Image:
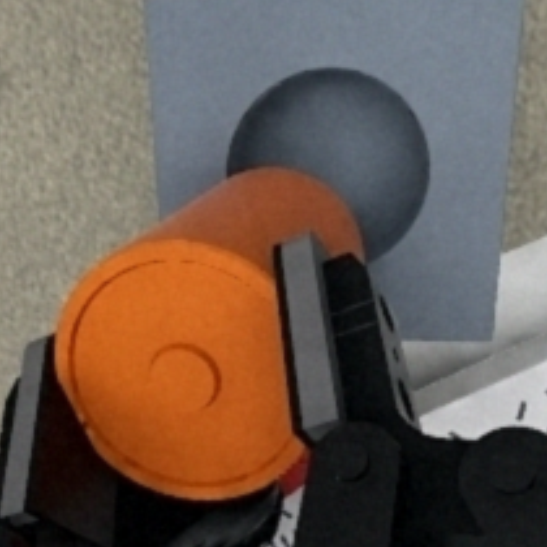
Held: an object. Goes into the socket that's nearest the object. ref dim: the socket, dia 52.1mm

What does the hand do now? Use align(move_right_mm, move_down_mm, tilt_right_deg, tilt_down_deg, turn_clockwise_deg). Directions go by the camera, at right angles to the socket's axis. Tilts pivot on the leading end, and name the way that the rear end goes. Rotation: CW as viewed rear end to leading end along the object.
align(12.9, -21.5, 6, -1, 0)
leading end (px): (272, 259)
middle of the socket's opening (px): (325, 175)
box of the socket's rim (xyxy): [227, 68, 428, 272]
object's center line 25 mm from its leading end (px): (252, 286)
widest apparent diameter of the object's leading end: 181 px
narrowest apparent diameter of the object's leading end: 173 px
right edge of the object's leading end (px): (363, 265)
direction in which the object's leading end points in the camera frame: [0.25, -0.37, 0.89]
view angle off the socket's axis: 7.8°

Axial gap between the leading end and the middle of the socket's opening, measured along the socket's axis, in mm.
Unclear when looking along the axis: about 0 to 18 mm. A look from the side would settle it.
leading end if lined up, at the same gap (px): (324, 178)
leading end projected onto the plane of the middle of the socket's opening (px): (274, 254)
